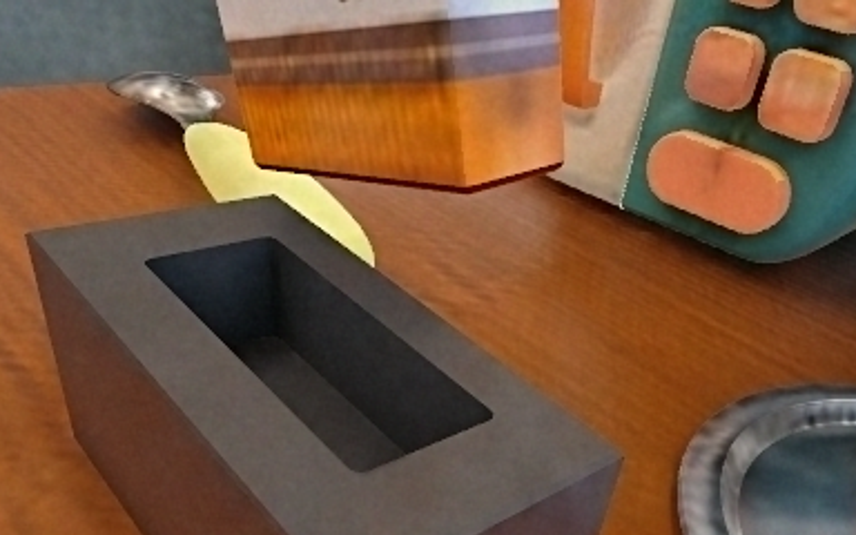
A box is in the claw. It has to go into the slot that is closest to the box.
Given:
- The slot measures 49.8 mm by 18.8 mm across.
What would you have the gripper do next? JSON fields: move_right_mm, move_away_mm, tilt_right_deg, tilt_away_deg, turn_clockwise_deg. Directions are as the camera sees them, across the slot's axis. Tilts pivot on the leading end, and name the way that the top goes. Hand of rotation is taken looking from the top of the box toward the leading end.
{"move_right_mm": -10.4, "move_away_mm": -22.2, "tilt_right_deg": 12, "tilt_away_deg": -12, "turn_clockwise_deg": 2}
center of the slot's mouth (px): (305, 332)
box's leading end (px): (394, 170)
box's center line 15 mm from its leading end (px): (376, 46)
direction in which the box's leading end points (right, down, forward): [0.08, 0.87, 0.48]
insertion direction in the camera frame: [-0.15, 0.77, 0.62]
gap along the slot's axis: 12.5 mm
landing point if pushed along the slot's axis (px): (389, 256)
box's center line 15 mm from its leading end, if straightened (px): (402, 50)
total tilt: 17°
